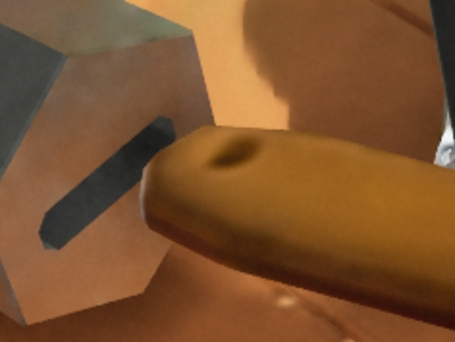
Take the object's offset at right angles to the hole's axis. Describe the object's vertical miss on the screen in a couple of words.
Too far up
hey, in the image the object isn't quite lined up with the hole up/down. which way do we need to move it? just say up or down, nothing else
down
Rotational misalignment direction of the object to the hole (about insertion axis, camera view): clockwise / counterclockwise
clockwise
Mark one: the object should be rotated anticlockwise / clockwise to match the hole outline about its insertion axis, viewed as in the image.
anticlockwise
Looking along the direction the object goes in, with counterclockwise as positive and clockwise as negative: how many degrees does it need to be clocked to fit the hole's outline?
10°
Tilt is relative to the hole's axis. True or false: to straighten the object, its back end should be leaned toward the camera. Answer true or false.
true
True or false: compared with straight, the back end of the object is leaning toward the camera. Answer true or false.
false
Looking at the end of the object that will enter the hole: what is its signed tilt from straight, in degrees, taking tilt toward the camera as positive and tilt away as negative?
4°
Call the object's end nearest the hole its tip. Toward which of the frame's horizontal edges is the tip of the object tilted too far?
Toward the bottom edge
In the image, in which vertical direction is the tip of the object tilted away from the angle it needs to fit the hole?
Down
